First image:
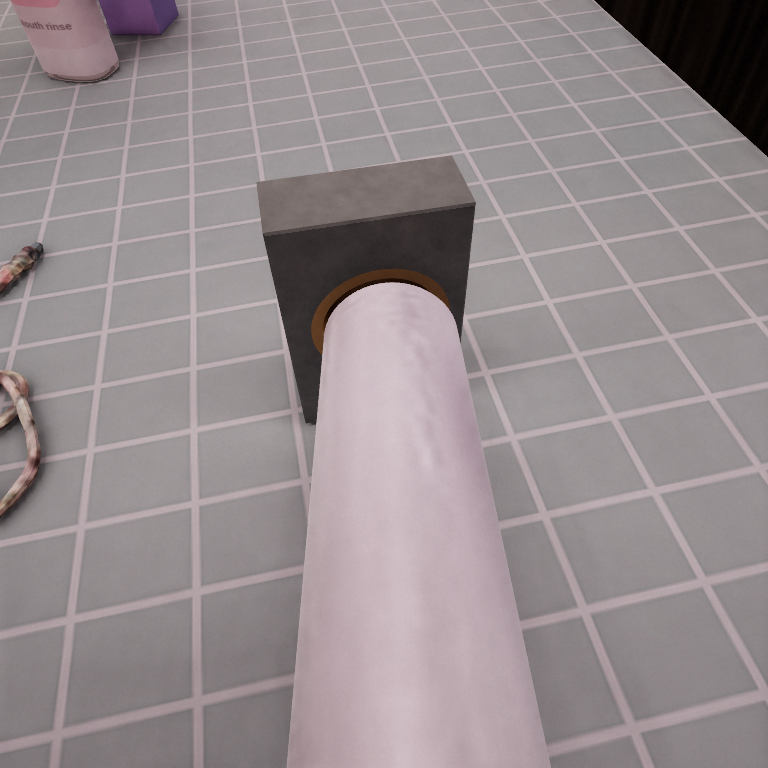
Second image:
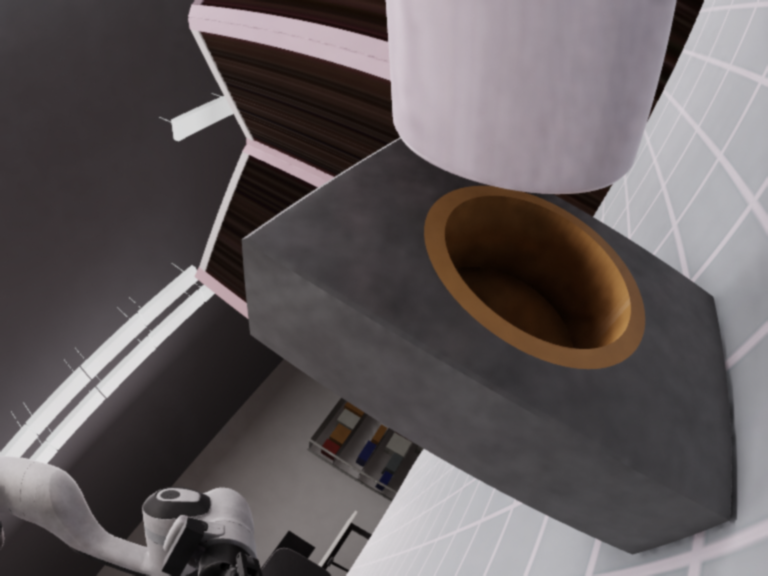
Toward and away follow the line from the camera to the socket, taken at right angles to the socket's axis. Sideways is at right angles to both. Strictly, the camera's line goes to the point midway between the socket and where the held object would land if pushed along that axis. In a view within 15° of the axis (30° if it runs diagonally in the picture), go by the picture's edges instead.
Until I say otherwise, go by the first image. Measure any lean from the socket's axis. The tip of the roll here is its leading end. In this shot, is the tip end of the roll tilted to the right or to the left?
It's tilted to the right.
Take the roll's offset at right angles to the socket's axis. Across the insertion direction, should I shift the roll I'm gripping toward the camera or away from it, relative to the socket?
I should shift it away from the camera.
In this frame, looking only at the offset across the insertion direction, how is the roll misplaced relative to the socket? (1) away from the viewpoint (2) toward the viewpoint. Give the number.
2
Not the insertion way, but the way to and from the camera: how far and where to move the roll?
17.3 mm farther from the camera
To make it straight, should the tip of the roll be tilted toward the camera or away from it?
The tip should be tilted 13° toward the camera.
